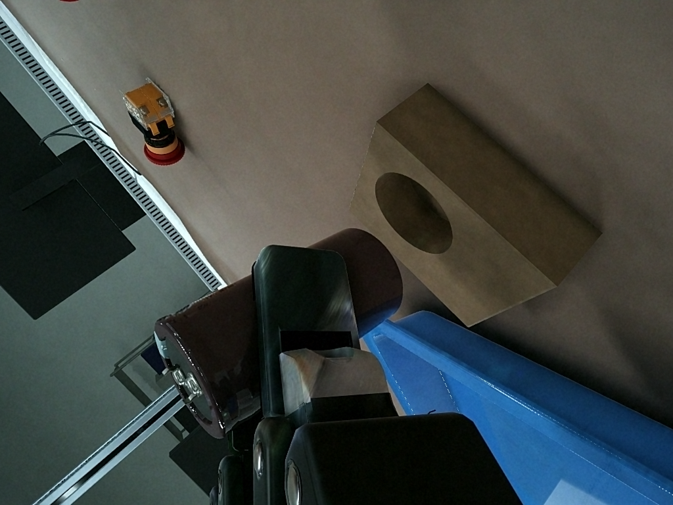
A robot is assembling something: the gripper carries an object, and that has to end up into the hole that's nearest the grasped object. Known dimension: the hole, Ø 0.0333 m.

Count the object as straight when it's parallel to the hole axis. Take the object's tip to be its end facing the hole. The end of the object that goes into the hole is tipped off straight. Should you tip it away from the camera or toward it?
toward
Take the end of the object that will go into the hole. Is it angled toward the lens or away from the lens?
Away from the lens
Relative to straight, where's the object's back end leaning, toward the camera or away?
It's leaning toward the camera.
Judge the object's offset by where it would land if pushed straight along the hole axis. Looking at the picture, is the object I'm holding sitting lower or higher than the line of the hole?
lower
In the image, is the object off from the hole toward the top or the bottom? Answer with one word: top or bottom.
bottom
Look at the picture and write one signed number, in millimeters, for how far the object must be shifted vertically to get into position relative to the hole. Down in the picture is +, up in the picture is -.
-4 mm
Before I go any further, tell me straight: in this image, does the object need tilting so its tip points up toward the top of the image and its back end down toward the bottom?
Yes
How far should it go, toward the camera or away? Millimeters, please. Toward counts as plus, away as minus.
-2 mm
